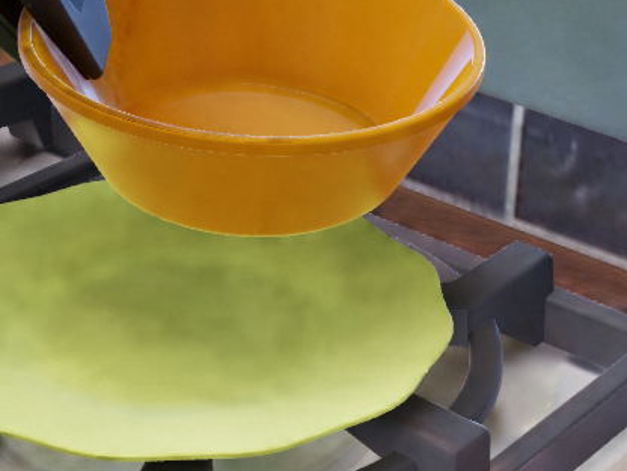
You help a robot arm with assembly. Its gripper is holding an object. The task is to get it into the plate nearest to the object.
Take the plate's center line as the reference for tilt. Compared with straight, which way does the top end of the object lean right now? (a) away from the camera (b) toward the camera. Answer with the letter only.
b
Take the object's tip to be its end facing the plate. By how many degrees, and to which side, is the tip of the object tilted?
2.0° to the left
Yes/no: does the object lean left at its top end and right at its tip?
no
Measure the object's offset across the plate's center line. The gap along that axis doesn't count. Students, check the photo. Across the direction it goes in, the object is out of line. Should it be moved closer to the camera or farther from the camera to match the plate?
Closer
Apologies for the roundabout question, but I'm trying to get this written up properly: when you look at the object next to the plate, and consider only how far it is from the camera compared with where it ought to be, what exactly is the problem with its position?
It's too far from the camera
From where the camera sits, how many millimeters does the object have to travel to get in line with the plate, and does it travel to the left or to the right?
10.2 mm, to the left
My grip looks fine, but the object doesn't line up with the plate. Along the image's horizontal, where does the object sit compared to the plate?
To the right of it.
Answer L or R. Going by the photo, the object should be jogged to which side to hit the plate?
L
